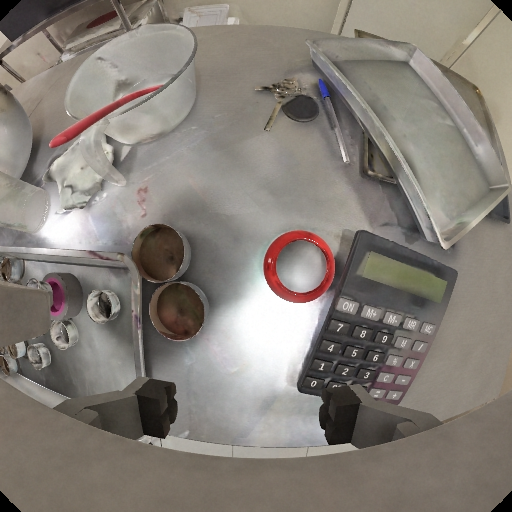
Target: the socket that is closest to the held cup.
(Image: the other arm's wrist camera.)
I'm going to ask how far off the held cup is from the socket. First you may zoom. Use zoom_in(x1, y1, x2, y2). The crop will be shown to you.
zoom_in(0, 260, 100, 360)
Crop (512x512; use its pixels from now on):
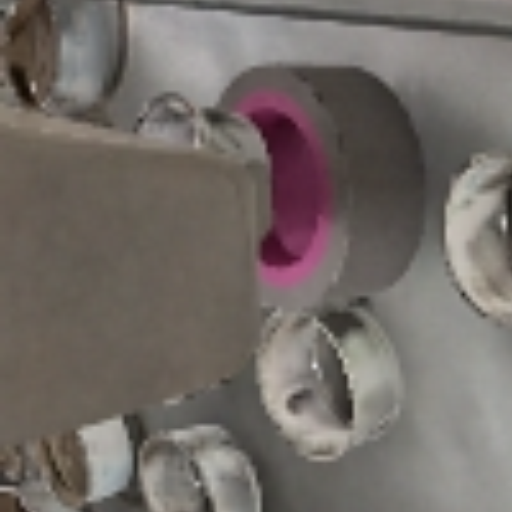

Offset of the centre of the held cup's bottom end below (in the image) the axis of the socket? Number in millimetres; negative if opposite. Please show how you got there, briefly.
Leading end at x=233, y=191, socket at x=270, y=188
Gap along the axis ≈ 13.9 mm
Pushed straight in, it lands at x=270, y=187
Its miss has a component of 0.8 px up in the image
Scale that way ≈ 3.86 px/mm
Offset = 0.8 / 3.86 = 0.2 mm
=> -0.2

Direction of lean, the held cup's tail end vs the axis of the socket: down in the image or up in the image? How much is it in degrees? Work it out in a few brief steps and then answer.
Leading end at x=233, y=191
10 mm back along its center line: x=204, y=187
If it were straight, that would be at x=206, y=194
The difference has a component of 6.6 px up in the image
At about 4.09 px/mm, that's 6.6 / 4.09 = 1.6 mm
Its tail end leans asin(1.6 / 10) = 9° that way, so its leading end points down in the image
=> 9° up

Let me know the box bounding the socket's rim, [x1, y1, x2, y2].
[224, 108, 320, 268]

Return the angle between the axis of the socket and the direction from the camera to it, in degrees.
49

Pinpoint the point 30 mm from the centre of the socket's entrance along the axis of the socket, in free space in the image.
x=189, y=196

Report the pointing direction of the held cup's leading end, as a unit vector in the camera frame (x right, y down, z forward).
[0.09, 0.22, 0.97]
